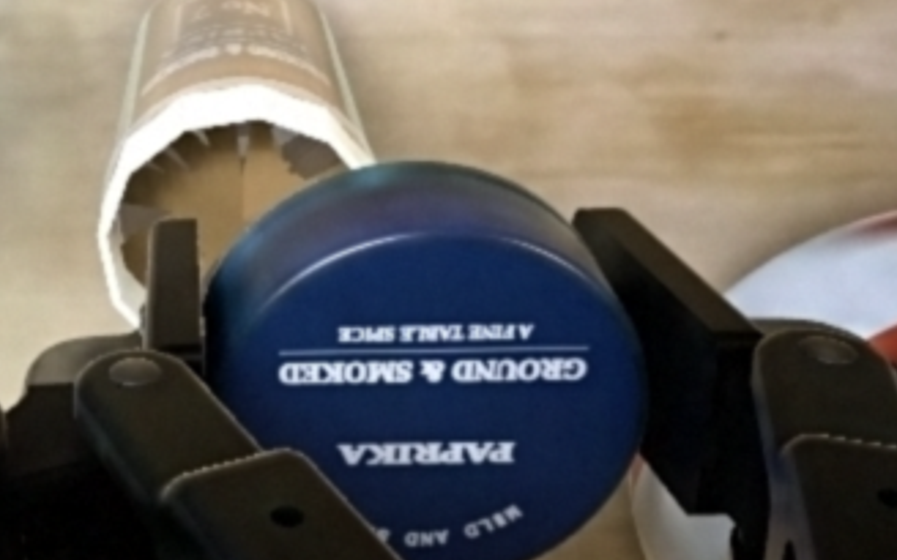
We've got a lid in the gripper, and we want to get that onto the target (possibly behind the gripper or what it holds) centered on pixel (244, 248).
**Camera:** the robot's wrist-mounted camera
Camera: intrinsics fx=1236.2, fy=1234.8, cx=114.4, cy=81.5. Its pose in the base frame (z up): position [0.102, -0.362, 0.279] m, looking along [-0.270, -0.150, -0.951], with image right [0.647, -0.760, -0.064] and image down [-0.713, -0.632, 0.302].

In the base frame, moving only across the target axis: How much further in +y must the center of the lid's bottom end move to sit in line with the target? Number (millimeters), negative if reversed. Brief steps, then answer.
Move right ≈ -18.5 mm, along [0.80, -0.60, 0.00]
Move away from the camera ≈ -0.3 mm, along [-0.60, -0.80, 0.00]
y: -18.5 × -0.6 + -0.3 × -0.8 = 11.3 mm
Answer: 11.3

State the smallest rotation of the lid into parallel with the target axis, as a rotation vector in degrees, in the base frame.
[-5, 1, 0]

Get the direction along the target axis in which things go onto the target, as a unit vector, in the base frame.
[0.00, 0.00, -1.00]

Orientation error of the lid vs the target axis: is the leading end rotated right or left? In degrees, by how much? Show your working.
Leading end at (400, 344)
10 mm back along its center line: (416, 392)
If it were straight, that would be at (413, 386)
The difference has a component of 2.6 px right
At about 8.55 px/mm, that's 2.6 / 8.55 = 0.3 mm
Its tail end leans asin(0.3 / 10) = 2° that way, so its leading end points left
Answer: Left, 2°

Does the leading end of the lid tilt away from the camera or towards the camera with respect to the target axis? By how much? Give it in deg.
Towards, 5°

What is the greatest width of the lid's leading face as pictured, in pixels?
414 px

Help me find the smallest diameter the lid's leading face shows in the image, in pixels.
343 px

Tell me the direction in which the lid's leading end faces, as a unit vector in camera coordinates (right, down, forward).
[0.02, -0.37, 0.93]

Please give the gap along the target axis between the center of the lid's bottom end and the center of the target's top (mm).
34.9 mm

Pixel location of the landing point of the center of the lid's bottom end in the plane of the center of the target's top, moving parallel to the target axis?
(364, 229)
